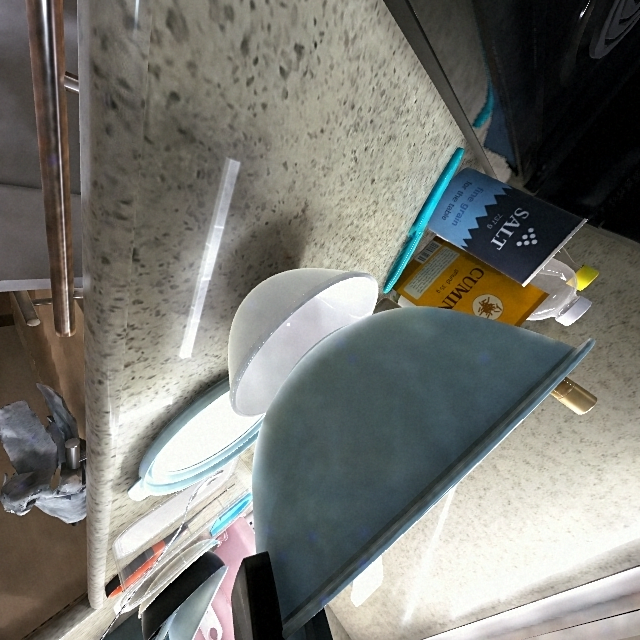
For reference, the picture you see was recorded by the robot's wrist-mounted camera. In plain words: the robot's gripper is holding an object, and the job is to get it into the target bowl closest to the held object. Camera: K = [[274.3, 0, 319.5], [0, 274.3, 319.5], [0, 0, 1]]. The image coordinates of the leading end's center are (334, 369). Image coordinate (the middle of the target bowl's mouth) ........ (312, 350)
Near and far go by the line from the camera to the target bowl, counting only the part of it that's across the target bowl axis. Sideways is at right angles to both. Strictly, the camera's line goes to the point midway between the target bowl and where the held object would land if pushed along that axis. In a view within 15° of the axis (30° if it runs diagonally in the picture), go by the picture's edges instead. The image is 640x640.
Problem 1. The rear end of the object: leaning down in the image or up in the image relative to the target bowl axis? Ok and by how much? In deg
Down, 4 degrees
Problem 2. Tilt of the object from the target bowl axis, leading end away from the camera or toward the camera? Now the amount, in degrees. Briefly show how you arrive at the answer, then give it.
If it were straight, the object would be seen about 76° from end-on
It's seen about 65° from end-on
Its rear end leans 76 - 65 = 11° toward the camera, so its leading end points away from the camera
Final answer: Away, 11 degrees
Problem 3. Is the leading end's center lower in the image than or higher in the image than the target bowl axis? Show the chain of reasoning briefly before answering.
Leading end at (334, 369), target bowl at (312, 350)
Gap along the axis ≈ 21.8 mm
Pushed straight in, it lands at (312, 347)
Its miss has a component of 1.8 px up in the image
Scale that way ≈ 1.45 px/mm
Offset = 1.8 / 1.45 = 1.2 mm
Final answer: Higher
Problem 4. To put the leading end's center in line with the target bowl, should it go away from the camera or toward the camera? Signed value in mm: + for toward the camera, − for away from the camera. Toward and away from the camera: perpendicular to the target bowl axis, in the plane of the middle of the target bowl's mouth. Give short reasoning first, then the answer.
Leading end at (334, 369), target bowl at (312, 350)
Gap along the axis ≈ 21.8 mm
Pushed straight in, it lands at (312, 347)
Its miss has a component of 2.5 px toward the camera
Scale that way ≈ 0.51 px/mm
Offset = 2.5 / 0.51 = 4.9 mm
Final answer: -4.9
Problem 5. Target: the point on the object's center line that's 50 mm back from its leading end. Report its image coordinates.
(388, 433)
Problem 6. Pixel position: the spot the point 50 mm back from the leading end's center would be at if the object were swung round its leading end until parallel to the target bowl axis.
(394, 429)
